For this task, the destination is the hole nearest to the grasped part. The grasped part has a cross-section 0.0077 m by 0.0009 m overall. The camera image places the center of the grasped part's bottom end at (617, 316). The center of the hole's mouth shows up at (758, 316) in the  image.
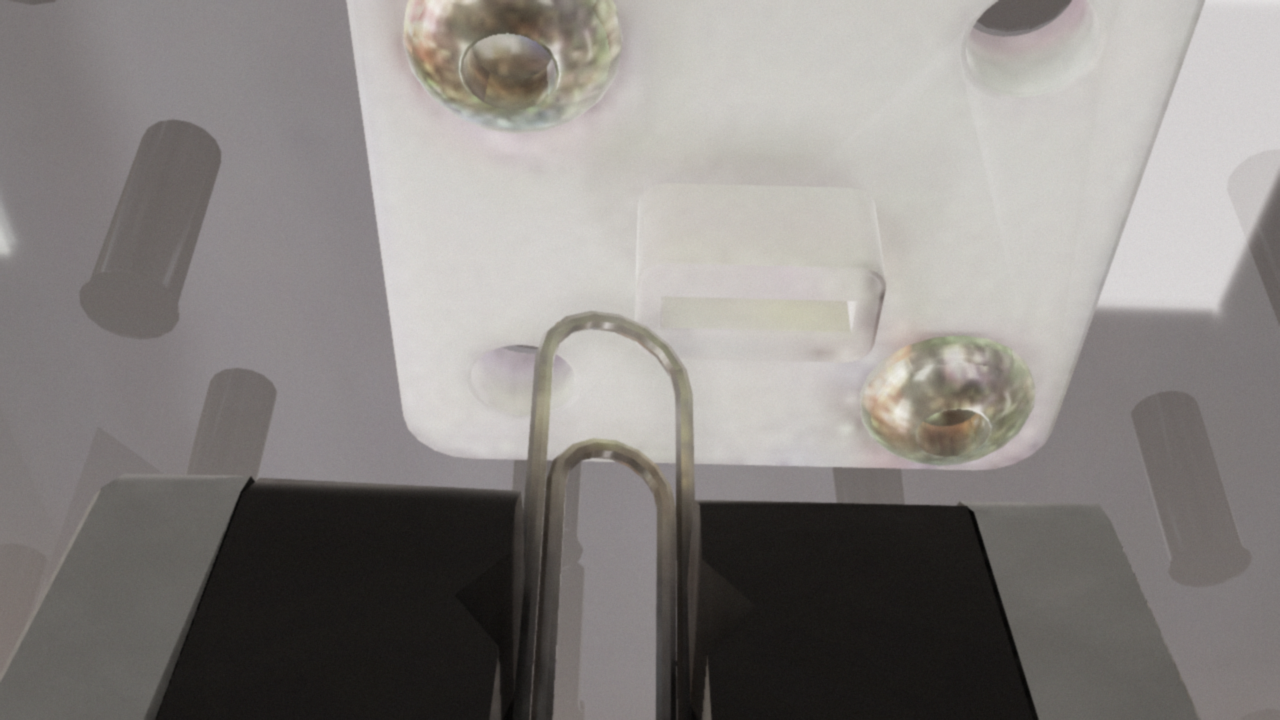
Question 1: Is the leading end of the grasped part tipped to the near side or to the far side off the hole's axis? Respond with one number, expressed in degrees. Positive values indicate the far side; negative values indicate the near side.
0
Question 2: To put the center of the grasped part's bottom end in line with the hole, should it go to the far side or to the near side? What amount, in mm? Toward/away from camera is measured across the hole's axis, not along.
Far side, 4.0 mm
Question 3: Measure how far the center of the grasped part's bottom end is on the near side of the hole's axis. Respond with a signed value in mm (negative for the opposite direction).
4.0
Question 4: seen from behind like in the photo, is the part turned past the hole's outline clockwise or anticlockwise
clockwise
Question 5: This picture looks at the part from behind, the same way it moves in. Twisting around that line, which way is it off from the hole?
Clockwise.
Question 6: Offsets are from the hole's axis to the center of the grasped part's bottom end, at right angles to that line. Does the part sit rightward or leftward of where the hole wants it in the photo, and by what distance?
Leftward, 6.9 mm
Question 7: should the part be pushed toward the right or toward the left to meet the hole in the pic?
toward the right
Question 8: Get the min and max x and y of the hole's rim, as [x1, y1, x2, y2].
[661, 298, 856, 334]
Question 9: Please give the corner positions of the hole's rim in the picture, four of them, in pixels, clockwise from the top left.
(663, 298), (856, 303), (850, 334), (661, 329)
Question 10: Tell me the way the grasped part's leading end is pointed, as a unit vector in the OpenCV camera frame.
[0.01, -0.74, 0.67]
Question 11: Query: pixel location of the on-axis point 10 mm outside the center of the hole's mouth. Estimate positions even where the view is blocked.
(768, 471)
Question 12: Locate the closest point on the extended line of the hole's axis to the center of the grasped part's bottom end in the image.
(761, 371)
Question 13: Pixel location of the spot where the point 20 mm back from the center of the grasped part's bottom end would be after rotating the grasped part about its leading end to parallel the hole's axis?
(607, 692)
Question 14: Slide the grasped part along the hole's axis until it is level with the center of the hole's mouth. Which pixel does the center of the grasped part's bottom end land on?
(618, 261)
